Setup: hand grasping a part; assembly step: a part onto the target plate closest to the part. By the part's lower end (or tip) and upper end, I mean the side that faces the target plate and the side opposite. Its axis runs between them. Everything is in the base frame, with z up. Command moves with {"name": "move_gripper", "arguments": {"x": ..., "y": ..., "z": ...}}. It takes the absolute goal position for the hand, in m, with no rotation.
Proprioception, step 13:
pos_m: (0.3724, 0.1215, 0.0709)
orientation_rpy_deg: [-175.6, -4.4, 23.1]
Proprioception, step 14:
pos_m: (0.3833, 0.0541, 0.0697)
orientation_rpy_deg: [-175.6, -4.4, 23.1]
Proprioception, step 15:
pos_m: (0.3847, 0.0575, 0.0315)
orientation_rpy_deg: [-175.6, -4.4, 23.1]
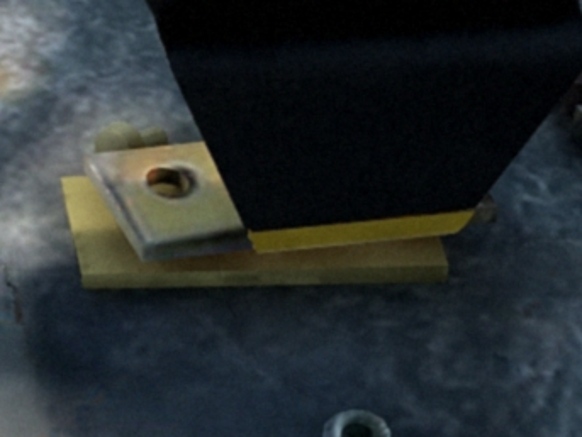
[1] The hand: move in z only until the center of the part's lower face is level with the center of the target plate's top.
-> {"name": "move_gripper", "arguments": {"x": 0.3847, "y": 0.0575, "z": 0.0271}}

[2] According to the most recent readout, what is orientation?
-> [-175.6, -4.4, 23.1]

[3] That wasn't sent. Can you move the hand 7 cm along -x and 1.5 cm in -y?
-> {"name": "move_gripper", "arguments": {"x": 0.3147, "y": 0.0425, "z": 0.0315}}

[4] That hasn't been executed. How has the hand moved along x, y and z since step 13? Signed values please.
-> (0.0123, -0.0640, -0.0394)
